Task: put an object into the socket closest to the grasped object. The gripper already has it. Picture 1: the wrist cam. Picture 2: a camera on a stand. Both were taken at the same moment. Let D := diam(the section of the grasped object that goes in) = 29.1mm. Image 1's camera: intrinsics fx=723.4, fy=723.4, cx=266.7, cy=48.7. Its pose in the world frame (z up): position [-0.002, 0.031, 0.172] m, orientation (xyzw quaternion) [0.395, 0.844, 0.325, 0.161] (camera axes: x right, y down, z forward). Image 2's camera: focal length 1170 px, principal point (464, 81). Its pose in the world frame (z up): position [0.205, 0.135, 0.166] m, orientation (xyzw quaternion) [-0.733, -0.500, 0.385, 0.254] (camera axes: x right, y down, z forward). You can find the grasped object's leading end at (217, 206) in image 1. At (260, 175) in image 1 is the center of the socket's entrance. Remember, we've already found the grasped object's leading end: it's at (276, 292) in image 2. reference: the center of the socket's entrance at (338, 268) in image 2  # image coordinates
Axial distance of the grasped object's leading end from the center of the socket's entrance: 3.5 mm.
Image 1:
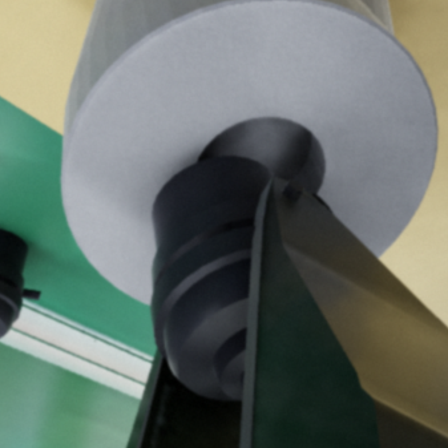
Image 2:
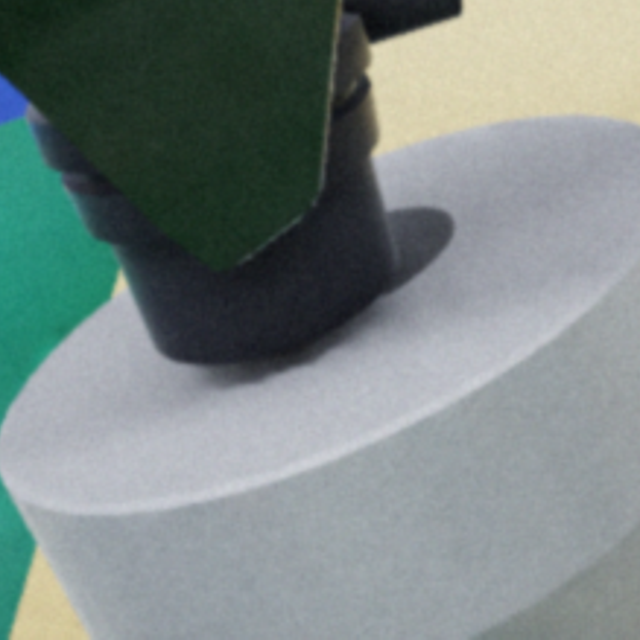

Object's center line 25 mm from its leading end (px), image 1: (245, 299)
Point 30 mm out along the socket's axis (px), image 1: (294, 269)
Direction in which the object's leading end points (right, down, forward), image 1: [-0.27, -0.52, 0.81]
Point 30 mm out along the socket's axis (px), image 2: (236, 42)
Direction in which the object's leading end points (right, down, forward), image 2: [0.25, 0.92, 0.30]
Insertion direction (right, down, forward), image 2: [0.36, 0.90, 0.23]
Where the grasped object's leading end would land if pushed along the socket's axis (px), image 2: (288, 319)
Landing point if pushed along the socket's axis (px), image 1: (214, 197)
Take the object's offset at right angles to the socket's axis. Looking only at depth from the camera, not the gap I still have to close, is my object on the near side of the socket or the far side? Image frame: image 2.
It's on the near side.
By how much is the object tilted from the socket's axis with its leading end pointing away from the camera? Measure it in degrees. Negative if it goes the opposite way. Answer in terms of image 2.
5
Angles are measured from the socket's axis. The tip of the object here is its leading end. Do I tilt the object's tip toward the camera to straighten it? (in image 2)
Yes.
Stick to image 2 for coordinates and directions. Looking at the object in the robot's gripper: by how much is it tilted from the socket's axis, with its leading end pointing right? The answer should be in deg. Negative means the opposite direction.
-6
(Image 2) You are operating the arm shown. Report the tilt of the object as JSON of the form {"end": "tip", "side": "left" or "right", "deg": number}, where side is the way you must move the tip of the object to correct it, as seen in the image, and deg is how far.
{"end": "tip", "side": "right", "deg": 6}
